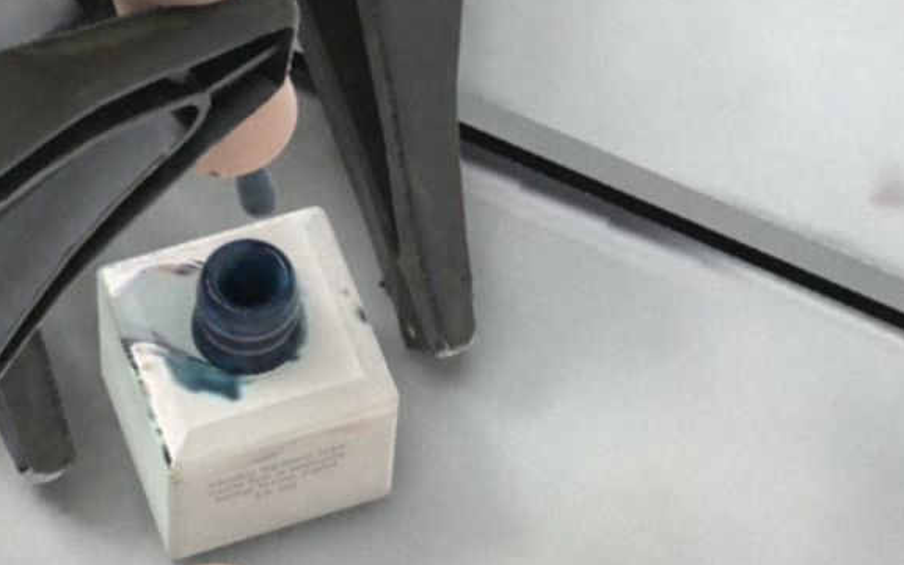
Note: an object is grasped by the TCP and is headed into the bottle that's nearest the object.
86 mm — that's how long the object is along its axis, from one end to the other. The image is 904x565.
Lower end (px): (260, 205)
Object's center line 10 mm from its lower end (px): (248, 170)
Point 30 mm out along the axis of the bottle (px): (251, 148)
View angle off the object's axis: 25°
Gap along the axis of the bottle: 0.0128 m
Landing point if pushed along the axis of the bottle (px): (259, 258)
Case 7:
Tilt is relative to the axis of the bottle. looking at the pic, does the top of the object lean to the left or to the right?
left
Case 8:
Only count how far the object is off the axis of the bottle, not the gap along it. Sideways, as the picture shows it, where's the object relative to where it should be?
Too far right
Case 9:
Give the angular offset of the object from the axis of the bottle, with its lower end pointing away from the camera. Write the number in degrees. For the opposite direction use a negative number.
6
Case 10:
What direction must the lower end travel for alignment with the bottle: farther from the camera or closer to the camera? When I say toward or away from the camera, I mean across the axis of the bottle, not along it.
Closer
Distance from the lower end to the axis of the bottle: 0.0028 m
